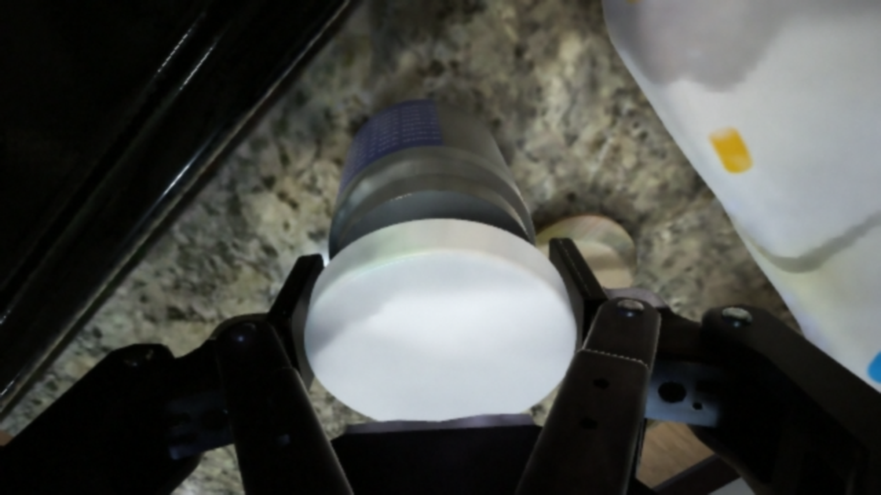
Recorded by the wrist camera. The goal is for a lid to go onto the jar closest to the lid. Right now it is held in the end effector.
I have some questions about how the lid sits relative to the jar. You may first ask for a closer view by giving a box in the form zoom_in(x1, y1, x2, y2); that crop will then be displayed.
zoom_in(260, 115, 640, 495)
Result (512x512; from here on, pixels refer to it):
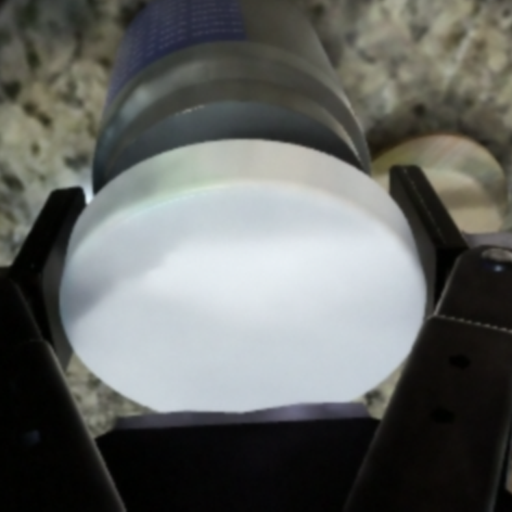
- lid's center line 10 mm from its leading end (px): (243, 320)
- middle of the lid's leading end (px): (242, 278)

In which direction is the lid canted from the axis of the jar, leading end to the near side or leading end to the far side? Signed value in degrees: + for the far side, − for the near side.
-7.8

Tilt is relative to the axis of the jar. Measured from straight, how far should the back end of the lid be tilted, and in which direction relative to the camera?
7.8°, toward the camera
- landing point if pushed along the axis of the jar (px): (238, 230)

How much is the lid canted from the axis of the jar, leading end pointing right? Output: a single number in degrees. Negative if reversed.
+3.2

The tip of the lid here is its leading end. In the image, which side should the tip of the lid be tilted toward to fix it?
Left
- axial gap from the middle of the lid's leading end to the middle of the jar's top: 1.59 cm
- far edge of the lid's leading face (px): (252, 382)
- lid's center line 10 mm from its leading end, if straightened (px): (245, 315)

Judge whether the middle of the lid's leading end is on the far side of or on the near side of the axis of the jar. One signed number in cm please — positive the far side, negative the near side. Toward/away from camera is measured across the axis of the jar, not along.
+0.04

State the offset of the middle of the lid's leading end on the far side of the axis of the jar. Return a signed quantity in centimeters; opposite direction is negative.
+0.04
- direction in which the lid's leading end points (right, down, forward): [-0.01, -0.63, 0.78]
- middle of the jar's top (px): (237, 228)
